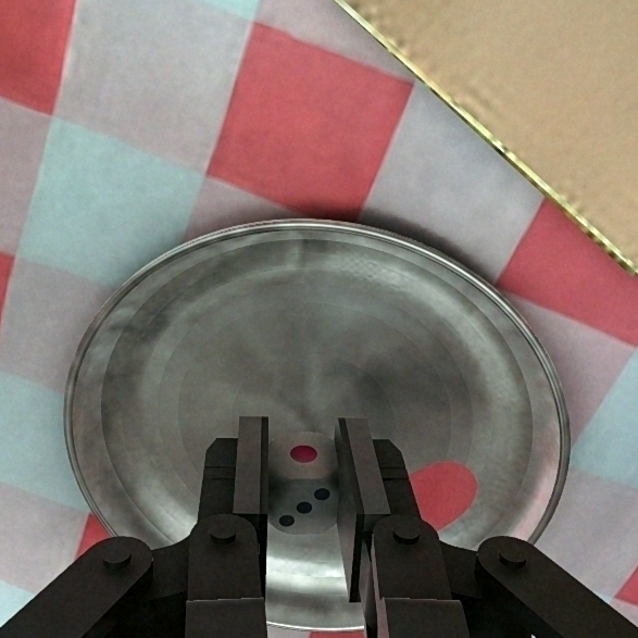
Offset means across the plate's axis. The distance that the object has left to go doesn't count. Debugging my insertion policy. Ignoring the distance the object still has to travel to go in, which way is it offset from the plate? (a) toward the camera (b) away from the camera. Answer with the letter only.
a

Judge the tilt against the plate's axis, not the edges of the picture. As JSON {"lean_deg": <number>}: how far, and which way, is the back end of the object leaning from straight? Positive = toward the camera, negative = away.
{"lean_deg": -2.3}

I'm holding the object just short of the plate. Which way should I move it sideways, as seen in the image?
Right.

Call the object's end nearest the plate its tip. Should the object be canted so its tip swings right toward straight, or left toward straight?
Right

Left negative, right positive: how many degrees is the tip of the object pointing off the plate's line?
-8.0°
